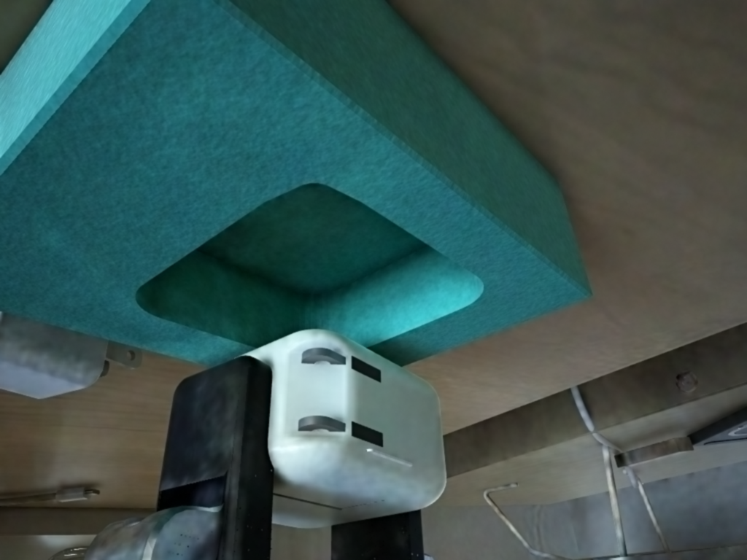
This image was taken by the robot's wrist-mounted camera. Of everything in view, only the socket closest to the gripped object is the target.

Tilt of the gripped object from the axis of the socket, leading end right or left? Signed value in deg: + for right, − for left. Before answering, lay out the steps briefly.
Leading end at (314, 376)
20 mm back along its center line: (311, 464)
If it were straight, that would be at (317, 465)
The difference has a component of 5.7 px left
At about 4.75 px/mm, that's 5.7 / 4.75 = 1.2 mm
Its back end leans asin(1.2 / 20) = 3° that way, so its leading end points right
Final answer: 3

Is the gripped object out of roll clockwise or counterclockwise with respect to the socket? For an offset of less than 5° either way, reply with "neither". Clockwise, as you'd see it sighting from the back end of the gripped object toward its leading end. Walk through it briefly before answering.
Across its leading end, its midline runs from (255, 398) to (384, 351)
Matched to the socket, that would run from (258, 399) to (381, 349)
So it's rolled about 3° clockwise
Final answer: neither

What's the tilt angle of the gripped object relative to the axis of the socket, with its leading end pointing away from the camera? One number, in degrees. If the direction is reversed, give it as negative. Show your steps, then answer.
If it were straight, the gripped object would be seen about 70° from end-on
It's seen about 66° from end-on
Its back end leans 70 - 66 = 4° towards the camera, so its leading end points away from the camera
Final answer: 4

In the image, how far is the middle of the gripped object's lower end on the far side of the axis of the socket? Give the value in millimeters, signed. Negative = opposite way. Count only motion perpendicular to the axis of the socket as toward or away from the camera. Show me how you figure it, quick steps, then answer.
Leading end at (314, 376), socket at (316, 297)
Gap along the axis ≈ 2.5 mm
Pushed straight in, it lands at (314, 366)
Its miss has a component of 67.0 px away from the camera
Scale that way ≈ 1.98 px/mm
Offset = 67.0 / 1.98 = 33.8 mm
Final answer: 33.8

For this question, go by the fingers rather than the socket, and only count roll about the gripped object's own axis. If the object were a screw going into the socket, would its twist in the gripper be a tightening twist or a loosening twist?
It would be a loosening twist of 3 degrees.

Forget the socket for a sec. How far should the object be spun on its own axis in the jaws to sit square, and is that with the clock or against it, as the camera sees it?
3 degrees with the clock

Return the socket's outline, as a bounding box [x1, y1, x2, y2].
[114, 170, 502, 367]

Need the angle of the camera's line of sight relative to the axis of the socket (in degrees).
62

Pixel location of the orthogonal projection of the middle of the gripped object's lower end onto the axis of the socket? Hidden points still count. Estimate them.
(316, 310)

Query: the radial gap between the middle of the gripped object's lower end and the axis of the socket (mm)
33.9
